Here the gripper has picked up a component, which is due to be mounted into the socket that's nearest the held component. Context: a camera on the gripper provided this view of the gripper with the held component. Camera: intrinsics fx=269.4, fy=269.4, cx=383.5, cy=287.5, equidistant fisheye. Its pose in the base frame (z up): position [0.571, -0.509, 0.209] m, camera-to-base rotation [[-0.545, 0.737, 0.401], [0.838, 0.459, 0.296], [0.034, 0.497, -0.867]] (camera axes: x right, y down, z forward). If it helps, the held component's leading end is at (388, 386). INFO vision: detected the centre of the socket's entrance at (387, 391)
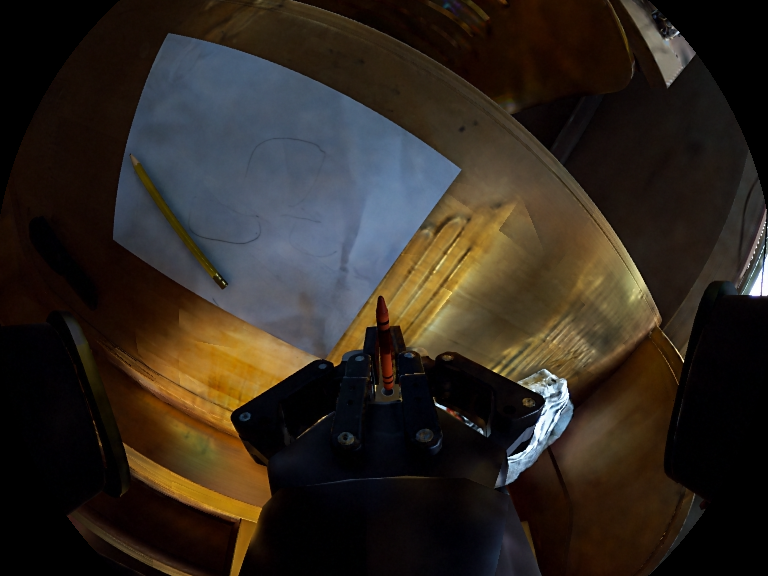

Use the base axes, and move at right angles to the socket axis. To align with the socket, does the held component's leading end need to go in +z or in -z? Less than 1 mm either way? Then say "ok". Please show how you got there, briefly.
Move right ≈ 0.0 mm, along [-0.47, 0.87, 0.16]
Move away from the camera ≈ 1.9 mm, along [-0.08, 0.14, -0.99]
z: 0.0 × 0.16 + 1.9 × -0.99 = -1.9 mm
Answer: -z
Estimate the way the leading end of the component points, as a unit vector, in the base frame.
[0.80, 0.60, -0.03]
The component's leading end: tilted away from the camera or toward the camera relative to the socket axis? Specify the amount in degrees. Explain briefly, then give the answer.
If it were straight, the component would be seen about 40° from end-on
It's seen about 38° from end-on
Its back end leans 40 - 38 = 2° toward the camera, so its leading end points away from the camera
Answer: away, 2°
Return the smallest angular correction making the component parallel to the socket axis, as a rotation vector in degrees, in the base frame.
[1, -1, -9]
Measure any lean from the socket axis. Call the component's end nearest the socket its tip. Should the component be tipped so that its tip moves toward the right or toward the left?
Its tip should move toward the left.
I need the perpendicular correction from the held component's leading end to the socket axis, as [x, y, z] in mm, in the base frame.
[-0.1, 0.3, -1.8]
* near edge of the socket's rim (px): (387, 395)
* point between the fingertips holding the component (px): (384, 339)
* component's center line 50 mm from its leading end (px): (384, 341)
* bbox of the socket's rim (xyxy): [382, 387, 393, 395]
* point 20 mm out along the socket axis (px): (390, 375)
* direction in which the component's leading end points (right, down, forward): [0.06, 0.85, 0.52]
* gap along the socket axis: 8.9 mm
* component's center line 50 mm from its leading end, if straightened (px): (395, 339)
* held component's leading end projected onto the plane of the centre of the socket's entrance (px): (387, 393)
